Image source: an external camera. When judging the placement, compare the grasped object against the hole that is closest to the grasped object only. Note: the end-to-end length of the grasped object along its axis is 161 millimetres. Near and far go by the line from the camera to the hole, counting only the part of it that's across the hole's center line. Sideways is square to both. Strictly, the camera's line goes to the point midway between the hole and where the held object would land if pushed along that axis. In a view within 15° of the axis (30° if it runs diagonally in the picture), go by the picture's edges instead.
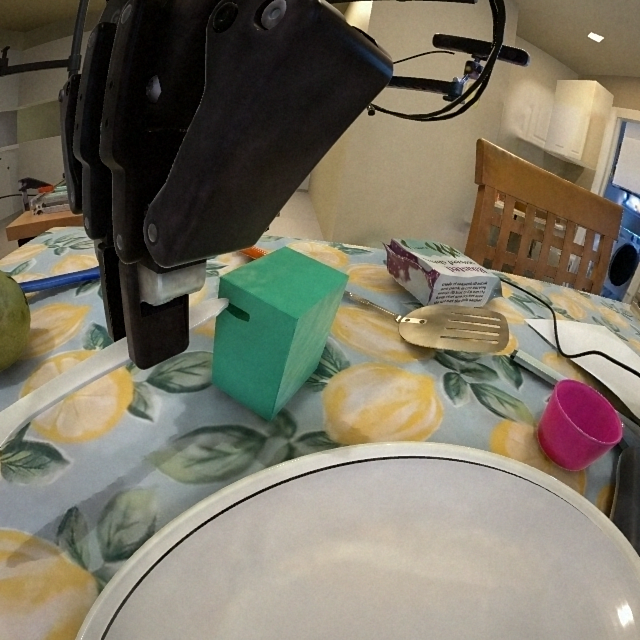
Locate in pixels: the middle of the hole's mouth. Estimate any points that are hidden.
(236,312)
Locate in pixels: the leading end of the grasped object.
(227,301)
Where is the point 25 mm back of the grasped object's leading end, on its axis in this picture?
(181,324)
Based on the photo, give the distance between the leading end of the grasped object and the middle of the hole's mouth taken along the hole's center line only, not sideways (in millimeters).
1.7
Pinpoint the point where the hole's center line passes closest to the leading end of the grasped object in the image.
(234,313)
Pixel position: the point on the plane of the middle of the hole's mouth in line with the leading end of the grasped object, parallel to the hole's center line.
(229,299)
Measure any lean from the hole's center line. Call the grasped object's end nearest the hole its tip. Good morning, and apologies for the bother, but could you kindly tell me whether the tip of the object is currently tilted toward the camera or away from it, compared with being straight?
Toward
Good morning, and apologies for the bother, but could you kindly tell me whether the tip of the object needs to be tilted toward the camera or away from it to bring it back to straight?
Away
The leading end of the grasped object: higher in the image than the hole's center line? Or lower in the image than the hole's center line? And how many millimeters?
6.3 mm higher
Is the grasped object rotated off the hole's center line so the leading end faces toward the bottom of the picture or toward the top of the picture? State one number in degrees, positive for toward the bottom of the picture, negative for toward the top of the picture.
3
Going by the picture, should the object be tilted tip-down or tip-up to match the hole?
tip-up
